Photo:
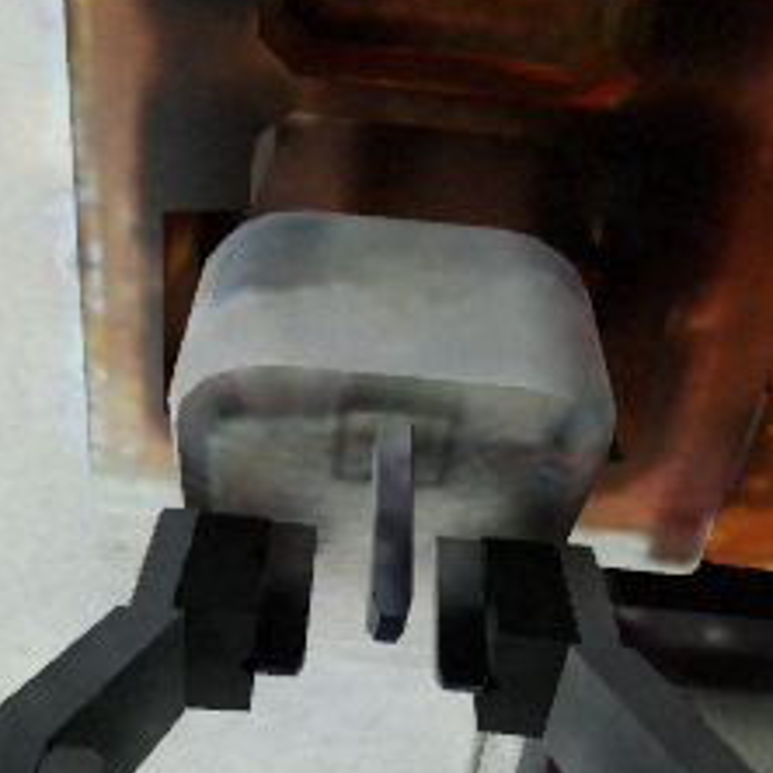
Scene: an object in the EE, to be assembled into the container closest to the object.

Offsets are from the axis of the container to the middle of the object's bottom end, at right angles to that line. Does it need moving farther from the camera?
Yes.

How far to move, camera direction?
1.4 mm away from the camera.

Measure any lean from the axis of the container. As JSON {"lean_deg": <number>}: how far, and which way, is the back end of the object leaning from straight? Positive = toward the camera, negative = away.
{"lean_deg": -15}

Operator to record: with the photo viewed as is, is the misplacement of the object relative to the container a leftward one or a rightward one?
Leftward

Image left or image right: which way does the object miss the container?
Image left

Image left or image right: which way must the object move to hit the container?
Image right
